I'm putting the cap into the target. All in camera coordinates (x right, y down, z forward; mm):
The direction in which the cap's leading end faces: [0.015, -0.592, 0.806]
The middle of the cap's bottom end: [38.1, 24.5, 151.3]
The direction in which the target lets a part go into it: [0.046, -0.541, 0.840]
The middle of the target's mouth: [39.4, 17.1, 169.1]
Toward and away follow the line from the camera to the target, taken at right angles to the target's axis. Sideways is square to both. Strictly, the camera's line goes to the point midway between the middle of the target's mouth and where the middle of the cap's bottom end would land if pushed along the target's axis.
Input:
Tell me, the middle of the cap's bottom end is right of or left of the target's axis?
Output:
right
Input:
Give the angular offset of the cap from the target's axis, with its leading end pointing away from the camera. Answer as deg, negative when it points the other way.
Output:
-4
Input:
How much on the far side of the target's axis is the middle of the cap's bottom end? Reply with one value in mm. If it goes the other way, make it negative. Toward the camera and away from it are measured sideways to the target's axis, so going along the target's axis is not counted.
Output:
-3.4
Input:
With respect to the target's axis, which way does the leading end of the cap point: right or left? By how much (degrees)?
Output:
left, 1 degree
